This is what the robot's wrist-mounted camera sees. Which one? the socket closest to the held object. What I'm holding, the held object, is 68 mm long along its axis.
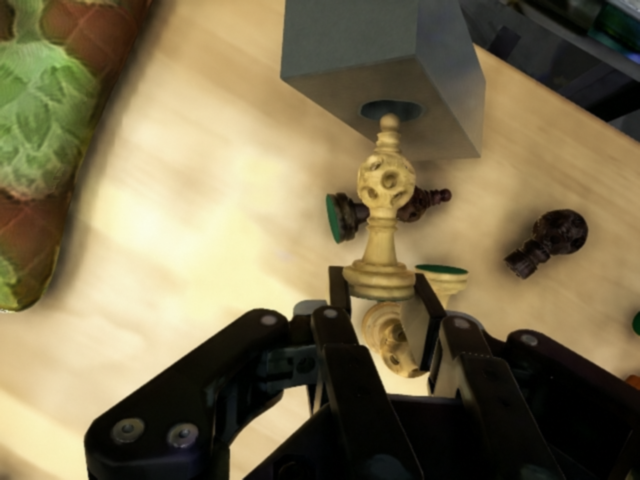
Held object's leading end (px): (390, 113)
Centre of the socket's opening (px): (391, 111)
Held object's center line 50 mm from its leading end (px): (381, 246)
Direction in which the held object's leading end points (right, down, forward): [0.06, -1.00, -0.07]
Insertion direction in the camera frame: [0.07, -1.00, 0.02]
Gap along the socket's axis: 0.8 mm
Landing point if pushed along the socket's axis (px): (390, 111)
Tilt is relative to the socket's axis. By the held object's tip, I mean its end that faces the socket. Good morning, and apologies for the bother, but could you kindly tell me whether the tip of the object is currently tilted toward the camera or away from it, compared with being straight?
Toward
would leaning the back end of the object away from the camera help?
no
